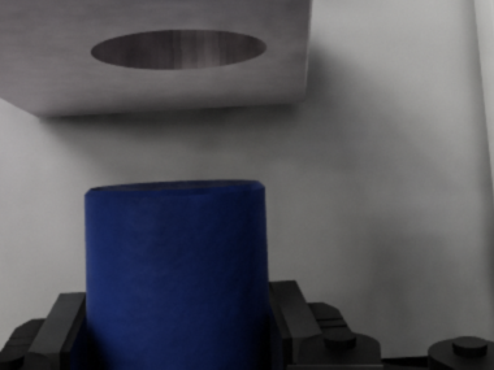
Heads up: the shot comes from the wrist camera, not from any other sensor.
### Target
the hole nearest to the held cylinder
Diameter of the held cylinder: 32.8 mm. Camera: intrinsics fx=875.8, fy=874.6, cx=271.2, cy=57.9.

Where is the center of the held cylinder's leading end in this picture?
[175, 184]
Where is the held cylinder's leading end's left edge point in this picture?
[84, 188]
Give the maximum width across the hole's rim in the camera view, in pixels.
176 px
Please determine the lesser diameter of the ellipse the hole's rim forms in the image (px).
40 px
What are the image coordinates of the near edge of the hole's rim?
[179, 29]
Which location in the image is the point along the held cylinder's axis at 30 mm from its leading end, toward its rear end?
[180, 352]
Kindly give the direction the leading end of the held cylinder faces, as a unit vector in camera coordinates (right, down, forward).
[-0.04, -1.00, 0.09]
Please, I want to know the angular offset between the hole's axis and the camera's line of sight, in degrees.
77 degrees
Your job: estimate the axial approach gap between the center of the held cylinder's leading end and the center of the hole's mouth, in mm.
25.7 mm
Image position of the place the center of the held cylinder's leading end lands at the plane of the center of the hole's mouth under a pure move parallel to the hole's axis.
[171, 48]
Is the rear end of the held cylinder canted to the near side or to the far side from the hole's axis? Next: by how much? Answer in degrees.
Far side, 7 degrees
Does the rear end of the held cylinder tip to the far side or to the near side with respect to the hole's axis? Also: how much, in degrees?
Far side, 7 degrees
